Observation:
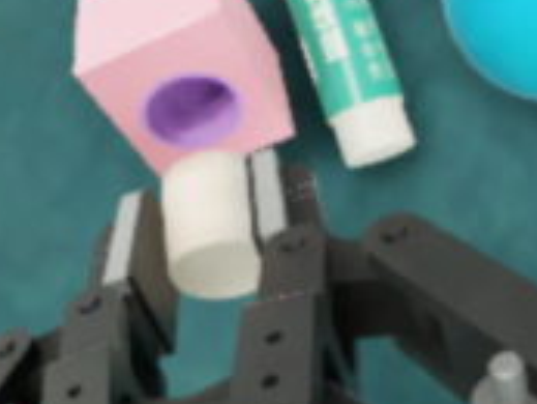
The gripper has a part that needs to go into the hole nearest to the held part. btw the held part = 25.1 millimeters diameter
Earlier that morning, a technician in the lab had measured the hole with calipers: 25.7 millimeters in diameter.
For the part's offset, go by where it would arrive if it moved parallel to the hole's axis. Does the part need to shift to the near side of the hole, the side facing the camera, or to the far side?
far
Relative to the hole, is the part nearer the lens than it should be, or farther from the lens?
Nearer
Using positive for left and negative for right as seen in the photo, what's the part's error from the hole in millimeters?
-3.1 mm
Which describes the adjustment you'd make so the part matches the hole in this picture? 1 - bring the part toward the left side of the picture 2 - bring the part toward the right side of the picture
1
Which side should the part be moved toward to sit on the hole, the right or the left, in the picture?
left
